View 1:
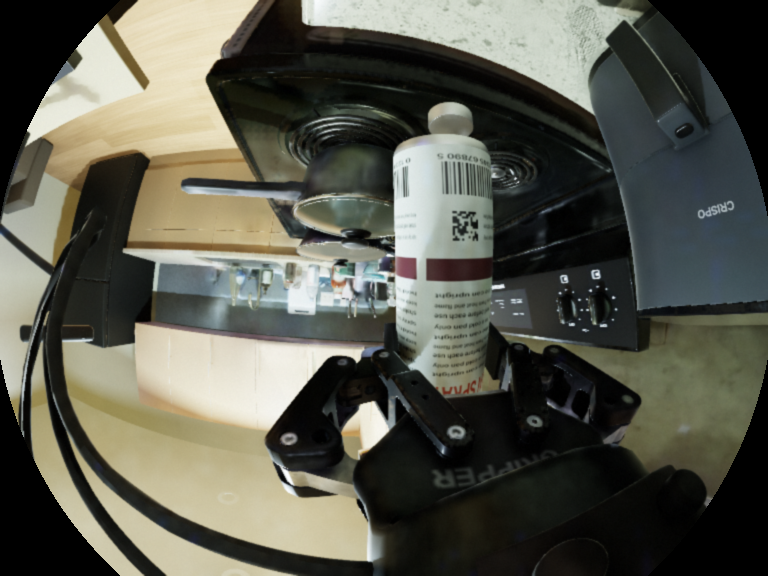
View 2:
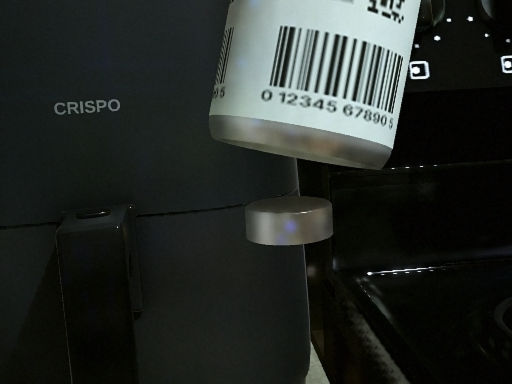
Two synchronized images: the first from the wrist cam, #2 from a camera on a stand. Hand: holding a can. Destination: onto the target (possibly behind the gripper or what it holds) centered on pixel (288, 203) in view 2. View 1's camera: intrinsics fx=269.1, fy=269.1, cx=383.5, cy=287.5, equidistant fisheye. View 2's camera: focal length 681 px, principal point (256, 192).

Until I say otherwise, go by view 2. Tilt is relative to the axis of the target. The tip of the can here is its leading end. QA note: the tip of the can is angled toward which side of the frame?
Left
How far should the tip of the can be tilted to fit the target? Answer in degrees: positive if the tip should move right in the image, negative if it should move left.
+13°
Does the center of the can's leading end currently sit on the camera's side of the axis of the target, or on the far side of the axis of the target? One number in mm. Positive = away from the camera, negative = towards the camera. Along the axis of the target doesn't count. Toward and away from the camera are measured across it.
-5.3
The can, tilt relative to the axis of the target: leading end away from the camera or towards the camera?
Towards
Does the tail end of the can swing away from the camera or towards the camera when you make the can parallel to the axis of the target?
Towards
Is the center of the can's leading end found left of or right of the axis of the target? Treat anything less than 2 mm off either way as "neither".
Right
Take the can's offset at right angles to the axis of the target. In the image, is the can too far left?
No
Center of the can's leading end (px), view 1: (441, 149)
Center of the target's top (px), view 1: (450, 128)
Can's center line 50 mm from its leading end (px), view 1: (444, 238)
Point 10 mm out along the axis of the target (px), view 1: (451, 142)
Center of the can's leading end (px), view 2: (296, 154)
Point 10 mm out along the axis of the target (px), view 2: (286, 170)
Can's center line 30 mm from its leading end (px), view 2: (315, 51)
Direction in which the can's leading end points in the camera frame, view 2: [-0.18, 0.98, 0.02]
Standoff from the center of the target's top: 15.2 mm
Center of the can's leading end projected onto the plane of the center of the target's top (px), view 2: (298, 206)
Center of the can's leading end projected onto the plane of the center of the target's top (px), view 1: (440, 128)
